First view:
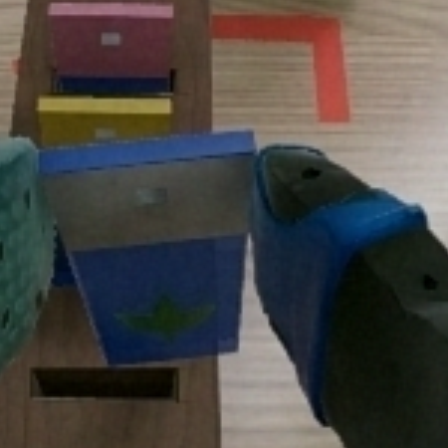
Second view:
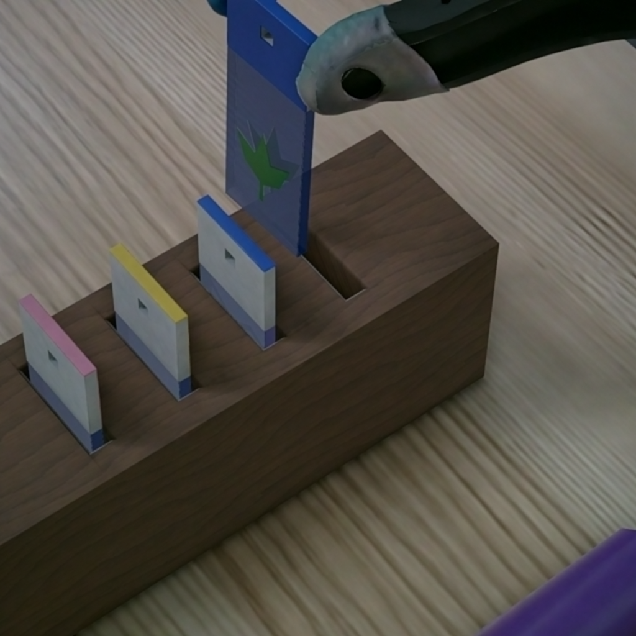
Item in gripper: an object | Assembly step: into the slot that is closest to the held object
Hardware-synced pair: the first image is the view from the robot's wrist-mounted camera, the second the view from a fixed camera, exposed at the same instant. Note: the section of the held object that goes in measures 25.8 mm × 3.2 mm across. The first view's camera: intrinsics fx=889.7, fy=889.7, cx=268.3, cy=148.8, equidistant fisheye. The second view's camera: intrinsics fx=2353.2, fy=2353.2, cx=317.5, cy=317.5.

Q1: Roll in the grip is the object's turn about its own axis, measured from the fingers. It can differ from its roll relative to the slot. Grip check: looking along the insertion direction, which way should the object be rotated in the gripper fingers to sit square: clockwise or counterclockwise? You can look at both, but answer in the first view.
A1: Clockwise

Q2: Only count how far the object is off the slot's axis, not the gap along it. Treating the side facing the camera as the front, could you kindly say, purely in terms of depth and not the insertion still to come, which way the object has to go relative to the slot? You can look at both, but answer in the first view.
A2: Toward the front

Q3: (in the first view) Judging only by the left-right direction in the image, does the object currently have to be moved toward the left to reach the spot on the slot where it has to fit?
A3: Yes

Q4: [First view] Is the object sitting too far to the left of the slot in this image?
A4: No

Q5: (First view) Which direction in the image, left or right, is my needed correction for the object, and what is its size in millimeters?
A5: Left, 14.0 mm

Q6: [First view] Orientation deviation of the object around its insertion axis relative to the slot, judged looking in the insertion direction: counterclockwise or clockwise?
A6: counterclockwise

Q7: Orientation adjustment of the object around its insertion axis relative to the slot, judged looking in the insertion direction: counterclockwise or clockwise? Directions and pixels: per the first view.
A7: clockwise

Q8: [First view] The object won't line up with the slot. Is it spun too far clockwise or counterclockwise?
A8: It's spun 6° too far counterclockwise.

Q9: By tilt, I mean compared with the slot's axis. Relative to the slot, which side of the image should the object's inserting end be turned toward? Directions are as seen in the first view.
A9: Left
